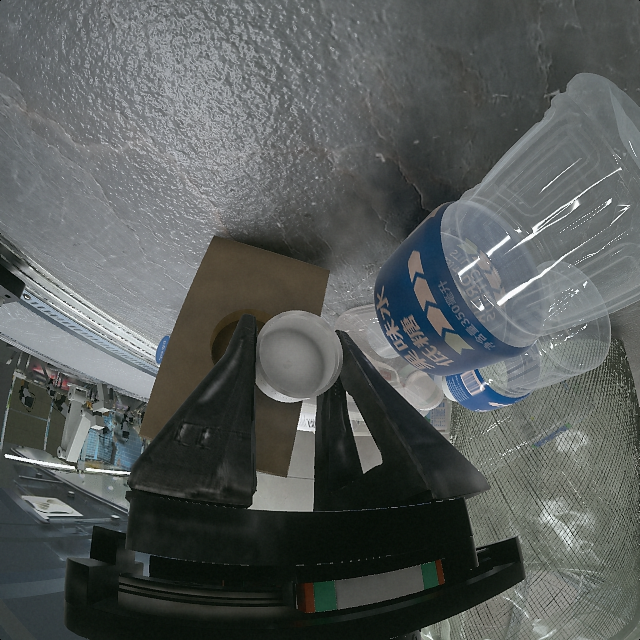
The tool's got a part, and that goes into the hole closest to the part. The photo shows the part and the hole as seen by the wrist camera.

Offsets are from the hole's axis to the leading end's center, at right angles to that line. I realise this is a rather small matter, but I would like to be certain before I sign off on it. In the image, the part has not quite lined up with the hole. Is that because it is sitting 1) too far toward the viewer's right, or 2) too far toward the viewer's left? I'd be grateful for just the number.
1
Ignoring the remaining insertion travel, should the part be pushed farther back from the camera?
Yes.
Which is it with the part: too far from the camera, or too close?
Too close to the camera, 5.6 mm.
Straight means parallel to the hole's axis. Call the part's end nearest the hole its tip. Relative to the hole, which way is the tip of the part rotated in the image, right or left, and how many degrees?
Left, 3 degrees
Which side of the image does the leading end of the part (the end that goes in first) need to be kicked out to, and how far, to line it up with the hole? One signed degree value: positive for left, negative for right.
-3°
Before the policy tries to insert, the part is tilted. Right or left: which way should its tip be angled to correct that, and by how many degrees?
Right, 3 degrees
